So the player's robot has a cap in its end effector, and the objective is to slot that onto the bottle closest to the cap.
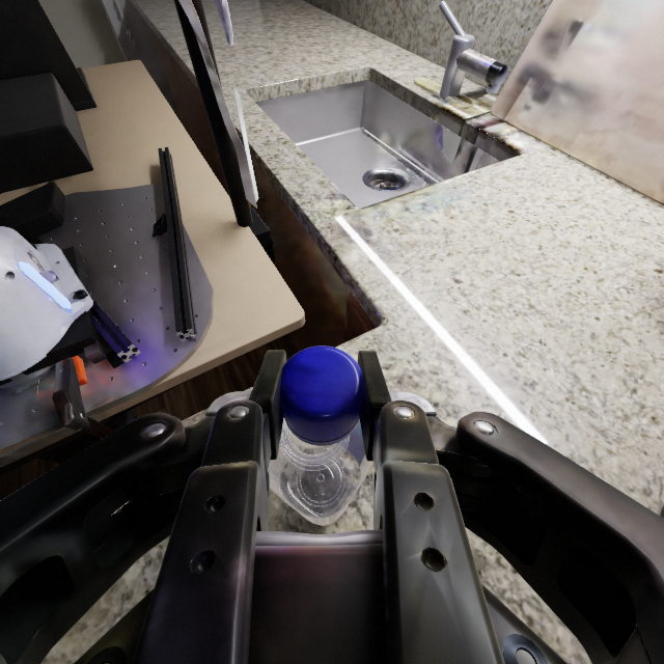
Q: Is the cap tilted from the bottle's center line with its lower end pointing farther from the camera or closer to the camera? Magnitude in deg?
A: Closer, 6 deg

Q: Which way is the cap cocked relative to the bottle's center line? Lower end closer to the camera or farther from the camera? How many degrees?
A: Closer, 6 deg

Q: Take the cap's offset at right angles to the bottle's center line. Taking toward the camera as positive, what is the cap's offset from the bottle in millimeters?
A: 0.8 mm

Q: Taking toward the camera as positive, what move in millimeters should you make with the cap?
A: -0.8 mm

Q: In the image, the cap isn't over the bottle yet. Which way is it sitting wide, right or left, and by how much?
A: Right, 4.7 mm

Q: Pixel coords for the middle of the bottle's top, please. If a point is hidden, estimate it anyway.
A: (311,413)

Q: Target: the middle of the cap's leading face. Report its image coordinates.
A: (322,407)

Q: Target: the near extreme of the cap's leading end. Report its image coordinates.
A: (326,446)

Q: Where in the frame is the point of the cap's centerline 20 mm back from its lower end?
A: (321,381)

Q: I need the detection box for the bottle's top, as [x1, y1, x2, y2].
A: [281, 386, 341, 445]

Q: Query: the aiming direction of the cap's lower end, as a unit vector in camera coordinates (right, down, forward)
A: [0.00, 0.64, 0.77]

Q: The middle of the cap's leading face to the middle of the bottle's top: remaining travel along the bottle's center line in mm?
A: 8.1 mm

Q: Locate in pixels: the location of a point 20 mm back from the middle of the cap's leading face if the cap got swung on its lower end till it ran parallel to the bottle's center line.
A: (321,387)

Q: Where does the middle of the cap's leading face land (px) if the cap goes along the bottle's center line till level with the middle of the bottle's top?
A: (322,414)
